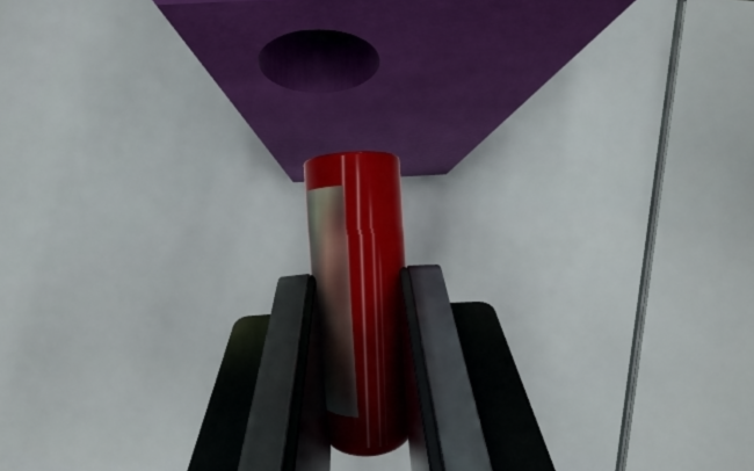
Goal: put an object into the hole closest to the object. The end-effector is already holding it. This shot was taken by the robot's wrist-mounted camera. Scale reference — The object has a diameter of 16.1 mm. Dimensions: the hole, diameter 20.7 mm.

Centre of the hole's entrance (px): [319, 66]
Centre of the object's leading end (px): [351, 161]
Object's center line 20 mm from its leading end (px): [358, 278]
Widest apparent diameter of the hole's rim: 121 px
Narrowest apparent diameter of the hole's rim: 63 px
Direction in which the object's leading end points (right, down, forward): [-0.06, -1.00, -0.01]
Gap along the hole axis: 17.1 mm
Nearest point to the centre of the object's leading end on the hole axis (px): [324, 163]
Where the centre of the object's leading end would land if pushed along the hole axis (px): [346, 63]

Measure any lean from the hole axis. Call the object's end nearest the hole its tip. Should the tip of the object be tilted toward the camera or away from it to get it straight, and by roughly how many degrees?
Away from the camera, 4°

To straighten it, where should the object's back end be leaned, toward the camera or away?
It should be leaned toward the camera.

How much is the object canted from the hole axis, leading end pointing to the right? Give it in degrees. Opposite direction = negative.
-1

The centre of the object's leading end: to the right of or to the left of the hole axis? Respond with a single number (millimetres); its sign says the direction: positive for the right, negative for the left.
4.5

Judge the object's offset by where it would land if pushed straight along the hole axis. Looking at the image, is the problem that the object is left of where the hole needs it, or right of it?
It's right of it.

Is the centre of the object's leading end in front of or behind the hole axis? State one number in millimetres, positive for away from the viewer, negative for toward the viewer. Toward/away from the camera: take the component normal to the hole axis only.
-0.4
